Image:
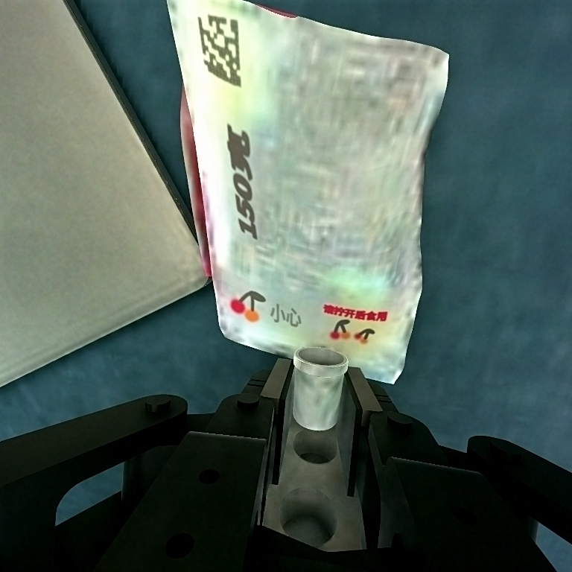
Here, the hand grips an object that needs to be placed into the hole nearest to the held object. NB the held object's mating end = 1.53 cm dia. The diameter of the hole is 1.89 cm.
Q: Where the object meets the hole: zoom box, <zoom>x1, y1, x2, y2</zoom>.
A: <zoom>150, 252, 470, 572</zoom>
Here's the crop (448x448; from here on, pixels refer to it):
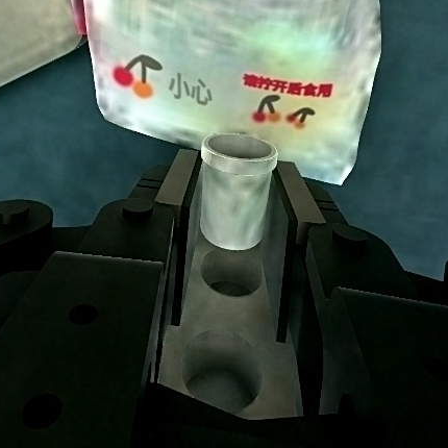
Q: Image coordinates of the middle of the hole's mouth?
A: (221, 367)
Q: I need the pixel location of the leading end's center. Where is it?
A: (230, 234)
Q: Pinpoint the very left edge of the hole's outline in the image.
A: (181, 359)
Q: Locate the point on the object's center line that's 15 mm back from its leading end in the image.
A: (236, 173)
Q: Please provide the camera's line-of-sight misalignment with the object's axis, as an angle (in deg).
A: 59
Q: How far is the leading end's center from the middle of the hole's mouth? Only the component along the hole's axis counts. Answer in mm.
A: 28.7 mm
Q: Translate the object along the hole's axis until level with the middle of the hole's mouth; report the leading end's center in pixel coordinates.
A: (222, 331)
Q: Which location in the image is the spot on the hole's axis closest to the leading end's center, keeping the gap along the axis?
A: (230, 262)
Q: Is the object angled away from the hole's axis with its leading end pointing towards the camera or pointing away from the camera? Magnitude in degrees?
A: 7° towards
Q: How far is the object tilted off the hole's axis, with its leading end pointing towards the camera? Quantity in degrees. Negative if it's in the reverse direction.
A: +7
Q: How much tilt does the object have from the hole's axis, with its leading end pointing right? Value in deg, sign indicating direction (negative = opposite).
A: -1
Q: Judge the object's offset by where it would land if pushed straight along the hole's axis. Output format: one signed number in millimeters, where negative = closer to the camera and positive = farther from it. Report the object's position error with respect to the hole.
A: 8.9
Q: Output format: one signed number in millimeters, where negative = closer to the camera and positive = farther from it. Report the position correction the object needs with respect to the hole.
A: -8.9
